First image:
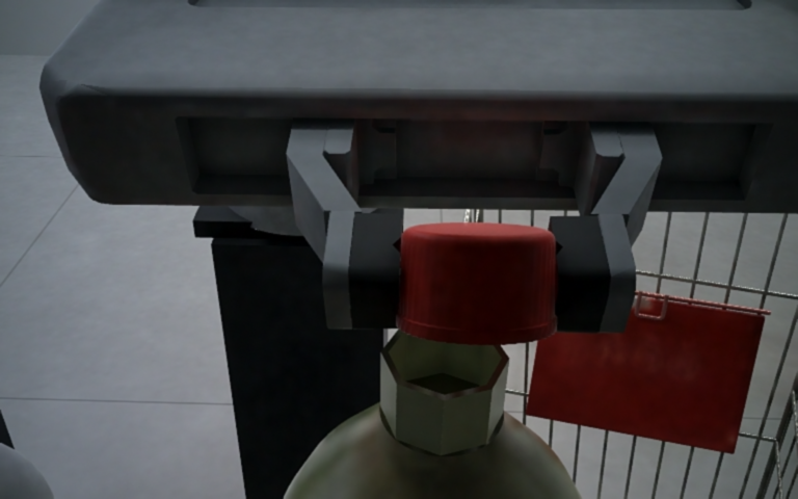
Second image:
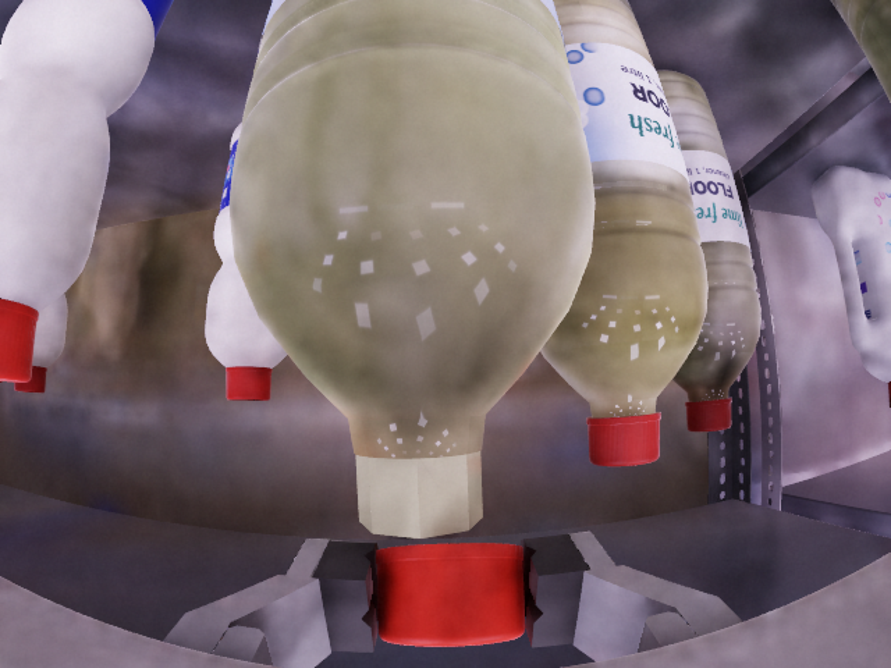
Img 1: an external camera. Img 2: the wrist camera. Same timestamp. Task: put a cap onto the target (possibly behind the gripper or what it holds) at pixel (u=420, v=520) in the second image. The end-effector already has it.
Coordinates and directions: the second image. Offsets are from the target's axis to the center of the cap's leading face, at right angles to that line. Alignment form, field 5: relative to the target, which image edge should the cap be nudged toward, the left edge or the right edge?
Left edge
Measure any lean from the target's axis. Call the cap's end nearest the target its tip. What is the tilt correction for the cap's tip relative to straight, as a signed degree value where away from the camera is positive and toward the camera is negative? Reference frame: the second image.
-26°
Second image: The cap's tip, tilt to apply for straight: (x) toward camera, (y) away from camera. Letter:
x
